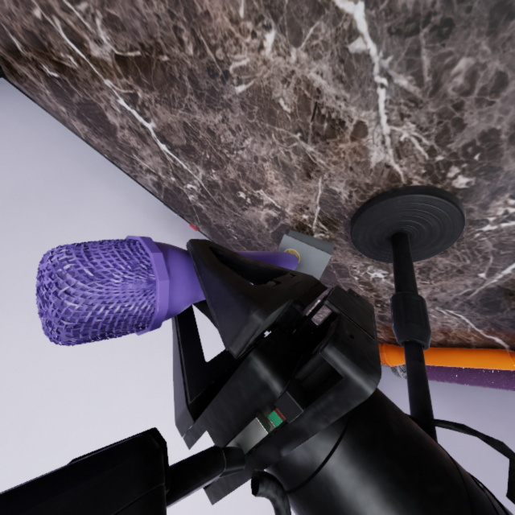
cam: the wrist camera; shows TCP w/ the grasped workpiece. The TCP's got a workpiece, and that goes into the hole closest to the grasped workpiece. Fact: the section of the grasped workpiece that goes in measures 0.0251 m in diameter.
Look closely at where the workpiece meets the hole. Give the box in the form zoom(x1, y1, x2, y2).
zoom(240, 230, 340, 330)
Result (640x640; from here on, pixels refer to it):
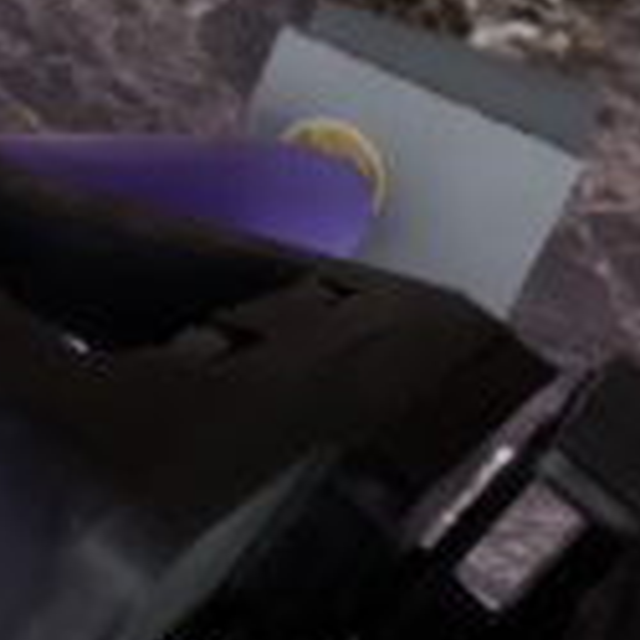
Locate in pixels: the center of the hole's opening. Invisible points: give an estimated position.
(321, 180)
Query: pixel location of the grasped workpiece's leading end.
(324, 202)
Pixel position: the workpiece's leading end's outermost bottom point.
(322, 254)
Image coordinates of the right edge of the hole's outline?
(377, 182)
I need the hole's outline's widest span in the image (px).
111
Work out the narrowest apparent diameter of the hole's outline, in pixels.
108
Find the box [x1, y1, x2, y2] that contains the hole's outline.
[268, 125, 377, 235]
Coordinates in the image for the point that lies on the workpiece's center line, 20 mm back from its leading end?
(289, 207)
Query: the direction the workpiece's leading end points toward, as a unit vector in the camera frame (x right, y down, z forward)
[0.55, -0.04, 0.83]
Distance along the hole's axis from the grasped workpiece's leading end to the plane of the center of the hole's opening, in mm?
Hard to tell when looking along the axis: about 0 to 17 mm. A side view would settle it.
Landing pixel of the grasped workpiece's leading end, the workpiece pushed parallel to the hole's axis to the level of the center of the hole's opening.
(329, 199)
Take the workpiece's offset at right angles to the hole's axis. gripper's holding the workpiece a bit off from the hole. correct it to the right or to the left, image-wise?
to the left
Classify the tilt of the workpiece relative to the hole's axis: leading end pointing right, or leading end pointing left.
right
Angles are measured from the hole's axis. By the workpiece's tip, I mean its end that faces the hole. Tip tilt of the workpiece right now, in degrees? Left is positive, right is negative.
-12°
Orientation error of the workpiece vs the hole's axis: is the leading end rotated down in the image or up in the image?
down
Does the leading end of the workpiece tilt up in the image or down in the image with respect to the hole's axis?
down
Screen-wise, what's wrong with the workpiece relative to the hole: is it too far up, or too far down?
It's too far down on the screen.
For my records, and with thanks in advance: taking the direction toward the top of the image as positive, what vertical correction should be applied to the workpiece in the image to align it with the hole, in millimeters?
+4 mm
